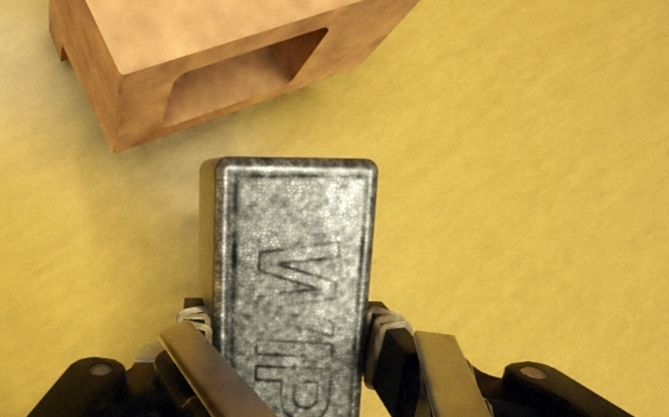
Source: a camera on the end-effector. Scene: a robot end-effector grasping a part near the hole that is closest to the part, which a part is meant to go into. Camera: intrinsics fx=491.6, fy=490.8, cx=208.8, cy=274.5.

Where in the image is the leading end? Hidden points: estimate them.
(284, 157)
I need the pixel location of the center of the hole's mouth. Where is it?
(241, 80)
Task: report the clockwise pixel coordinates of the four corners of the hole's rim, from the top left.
(174, 75), (333, 24), (290, 84), (159, 130)
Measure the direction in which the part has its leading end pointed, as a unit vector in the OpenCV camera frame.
[0.01, -0.98, -0.20]
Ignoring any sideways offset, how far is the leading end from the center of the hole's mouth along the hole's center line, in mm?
28.2 mm
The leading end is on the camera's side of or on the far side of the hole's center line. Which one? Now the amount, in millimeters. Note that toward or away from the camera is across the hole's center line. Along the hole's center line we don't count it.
Far side, 0.5 mm
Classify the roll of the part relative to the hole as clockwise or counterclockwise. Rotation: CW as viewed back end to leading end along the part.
Counterclockwise
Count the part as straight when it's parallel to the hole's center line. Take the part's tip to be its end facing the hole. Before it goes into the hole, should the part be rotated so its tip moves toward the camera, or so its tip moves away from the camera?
It should be rotated so its tip moves away from the camera.
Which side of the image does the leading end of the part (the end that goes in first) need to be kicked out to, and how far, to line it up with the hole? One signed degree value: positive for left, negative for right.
28°
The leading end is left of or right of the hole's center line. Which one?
Right
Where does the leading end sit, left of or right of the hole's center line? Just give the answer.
Right
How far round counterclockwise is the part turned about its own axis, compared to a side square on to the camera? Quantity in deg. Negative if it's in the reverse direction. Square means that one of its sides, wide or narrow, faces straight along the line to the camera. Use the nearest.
-20
